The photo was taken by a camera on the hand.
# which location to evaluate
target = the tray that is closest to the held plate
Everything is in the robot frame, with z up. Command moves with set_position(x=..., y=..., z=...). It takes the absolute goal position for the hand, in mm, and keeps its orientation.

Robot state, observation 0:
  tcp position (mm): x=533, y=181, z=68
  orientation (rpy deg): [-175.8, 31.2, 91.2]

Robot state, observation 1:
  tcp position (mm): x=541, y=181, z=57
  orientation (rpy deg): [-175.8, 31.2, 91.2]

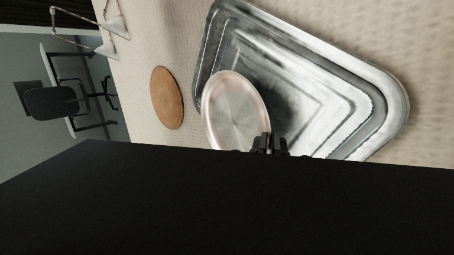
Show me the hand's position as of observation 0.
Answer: x=533, y=181, z=68
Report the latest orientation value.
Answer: [-175.8, 31.2, 91.2]
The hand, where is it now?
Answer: x=541, y=181, z=57
